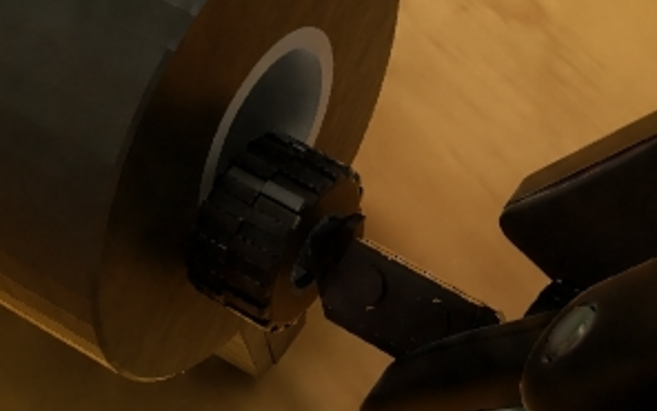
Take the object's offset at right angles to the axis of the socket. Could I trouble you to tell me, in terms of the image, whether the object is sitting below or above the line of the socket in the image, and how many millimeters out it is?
Below, 9 mm
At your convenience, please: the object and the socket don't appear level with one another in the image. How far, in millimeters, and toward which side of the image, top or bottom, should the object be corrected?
Toward the top, 9 mm
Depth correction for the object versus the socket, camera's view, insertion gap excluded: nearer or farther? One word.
farther
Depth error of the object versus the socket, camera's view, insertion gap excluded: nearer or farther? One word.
nearer
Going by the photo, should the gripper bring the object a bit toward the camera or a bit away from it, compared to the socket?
A bit away from the camera, 5 mm.
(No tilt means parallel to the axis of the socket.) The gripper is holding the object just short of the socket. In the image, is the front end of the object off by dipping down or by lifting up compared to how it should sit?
up
